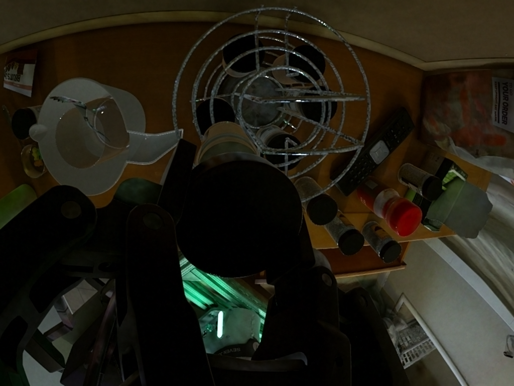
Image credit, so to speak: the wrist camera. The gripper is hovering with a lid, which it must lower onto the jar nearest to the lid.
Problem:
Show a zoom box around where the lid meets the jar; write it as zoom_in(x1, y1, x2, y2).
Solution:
zoom_in(130, 90, 340, 300)
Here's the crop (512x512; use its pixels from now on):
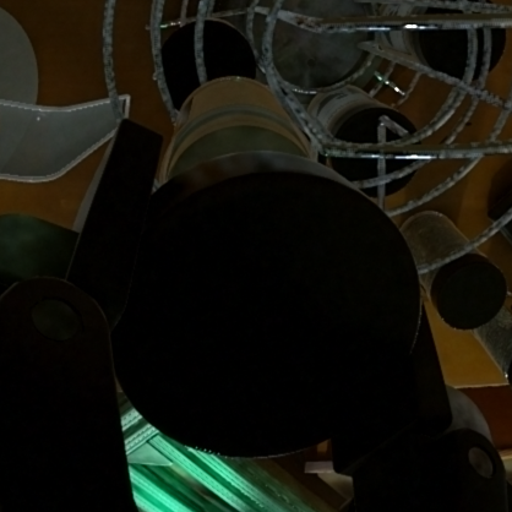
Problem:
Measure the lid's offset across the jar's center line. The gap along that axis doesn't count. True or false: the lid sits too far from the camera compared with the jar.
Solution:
False
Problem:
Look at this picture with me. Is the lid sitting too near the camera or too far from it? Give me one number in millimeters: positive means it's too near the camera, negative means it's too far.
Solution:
+5.6 mm
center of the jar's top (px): [240, 189]
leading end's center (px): [254, 294]
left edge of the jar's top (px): [171, 198]
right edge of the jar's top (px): [309, 180]
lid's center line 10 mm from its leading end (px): [268, 324]
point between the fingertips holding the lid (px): [251, 225]
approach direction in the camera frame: [-0.15, -0.39, 0.91]
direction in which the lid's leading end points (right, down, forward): [-0.27, -0.36, 0.89]
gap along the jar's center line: 72.0 mm
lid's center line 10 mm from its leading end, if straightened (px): [259, 327]
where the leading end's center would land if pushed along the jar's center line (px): [237, 169]
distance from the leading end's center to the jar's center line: 5.6 mm
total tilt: 7 degrees
